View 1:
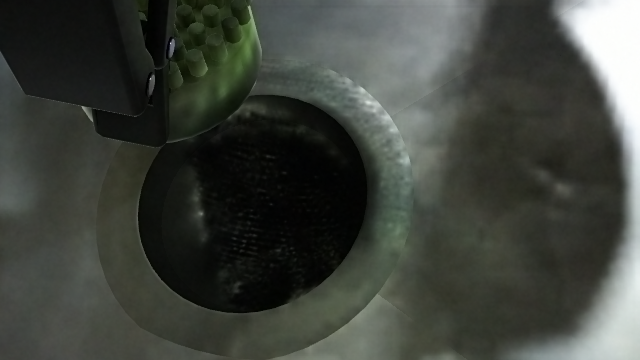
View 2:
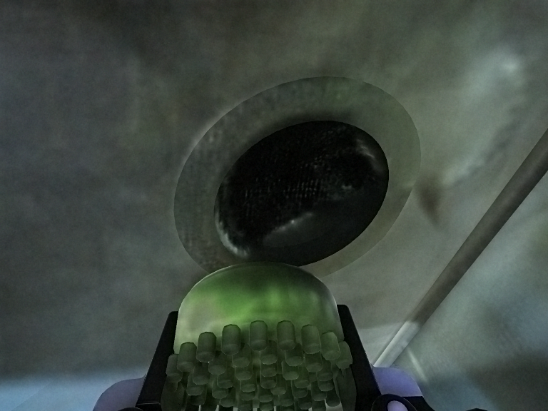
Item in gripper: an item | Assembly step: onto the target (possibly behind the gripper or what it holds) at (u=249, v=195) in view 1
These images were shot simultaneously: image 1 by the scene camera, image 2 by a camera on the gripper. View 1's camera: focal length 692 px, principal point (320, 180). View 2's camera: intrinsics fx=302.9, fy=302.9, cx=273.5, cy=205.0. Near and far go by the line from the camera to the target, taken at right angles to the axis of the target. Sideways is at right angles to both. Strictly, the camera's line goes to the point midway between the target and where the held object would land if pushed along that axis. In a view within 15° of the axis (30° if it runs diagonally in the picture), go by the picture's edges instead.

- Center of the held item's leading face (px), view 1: (174, 77)
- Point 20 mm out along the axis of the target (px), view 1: (233, 172)
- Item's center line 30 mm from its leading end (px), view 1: (145, 9)
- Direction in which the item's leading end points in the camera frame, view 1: [0.12, 0.57, 0.81]
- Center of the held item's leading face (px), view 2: (258, 308)
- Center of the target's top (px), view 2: (305, 208)
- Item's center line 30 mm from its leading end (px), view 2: (261, 386)
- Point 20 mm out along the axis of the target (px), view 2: (322, 237)
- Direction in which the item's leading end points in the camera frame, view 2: [-0.08, -0.60, 0.79]
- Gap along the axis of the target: 31 mm
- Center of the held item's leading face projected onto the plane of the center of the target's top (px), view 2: (244, 254)
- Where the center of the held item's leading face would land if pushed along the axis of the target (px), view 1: (203, 121)
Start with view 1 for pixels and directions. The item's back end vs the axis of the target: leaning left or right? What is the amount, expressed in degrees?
Right, 8°
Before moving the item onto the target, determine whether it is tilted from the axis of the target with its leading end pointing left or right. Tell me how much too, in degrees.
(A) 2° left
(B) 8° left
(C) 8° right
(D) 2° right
B
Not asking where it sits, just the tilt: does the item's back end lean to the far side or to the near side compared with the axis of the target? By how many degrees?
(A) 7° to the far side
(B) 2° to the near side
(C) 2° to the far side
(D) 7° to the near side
A
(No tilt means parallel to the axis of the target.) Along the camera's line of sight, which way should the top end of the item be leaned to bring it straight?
Toward the camera
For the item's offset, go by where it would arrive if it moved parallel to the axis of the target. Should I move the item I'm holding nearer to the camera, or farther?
I should move it nearer.
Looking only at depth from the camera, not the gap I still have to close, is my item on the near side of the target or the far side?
It's on the far side.
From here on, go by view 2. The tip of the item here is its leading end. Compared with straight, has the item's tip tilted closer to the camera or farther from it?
Farther from the camera.
